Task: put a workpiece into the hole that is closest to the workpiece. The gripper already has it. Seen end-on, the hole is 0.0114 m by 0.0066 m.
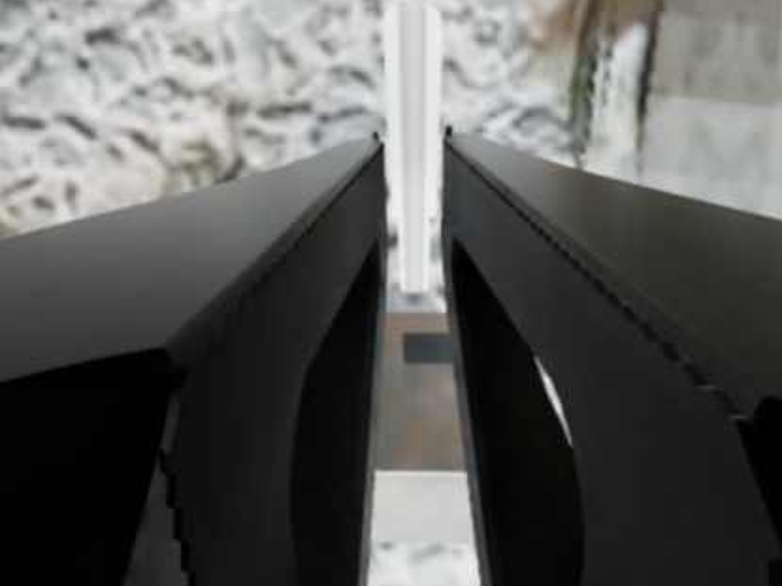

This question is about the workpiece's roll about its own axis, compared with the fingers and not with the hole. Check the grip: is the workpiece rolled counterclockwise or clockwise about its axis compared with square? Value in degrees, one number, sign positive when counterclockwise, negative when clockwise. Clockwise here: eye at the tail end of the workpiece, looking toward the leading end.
1

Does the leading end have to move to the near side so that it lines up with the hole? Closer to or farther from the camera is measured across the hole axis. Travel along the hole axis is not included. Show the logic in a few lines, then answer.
Leading end at (414, 284), hole at (429, 347)
Gap along the axis ≈ 18.7 mm
Pushed straight in, it lands at (415, 333)
Its miss has a component of 13.3 px to the far side
Scale that way ≈ 4.58 px/mm
Offset = 13.3 / 4.58 = 2.9 mm
Answer: yes

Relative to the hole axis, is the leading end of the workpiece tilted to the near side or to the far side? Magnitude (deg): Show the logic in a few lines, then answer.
Leading end at (414, 284)
50 mm back along its center line: (412, 100)
If it were straight, that would be at (410, 89)
The difference has a component of 10.8 px to the near side
At about 4.22 px/mm, that's 10.8 / 4.22 = 2.6 mm
Its tail end leans asin(2.6 / 50) = 3° that way, so its leading end points to the far side
Answer: 3 degrees to the far side

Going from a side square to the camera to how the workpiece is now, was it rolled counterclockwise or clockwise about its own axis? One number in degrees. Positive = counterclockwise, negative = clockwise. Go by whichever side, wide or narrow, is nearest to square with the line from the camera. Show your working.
Across its leading end, its midline runs from (400, 284) to (427, 284)
Square to the camera, that would run from (400, 284) to (427, 285)
So it's rolled about 2° counterclockwise
Answer: 2
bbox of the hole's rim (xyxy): [402, 332, 457, 363]
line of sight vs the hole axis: 27 degrees
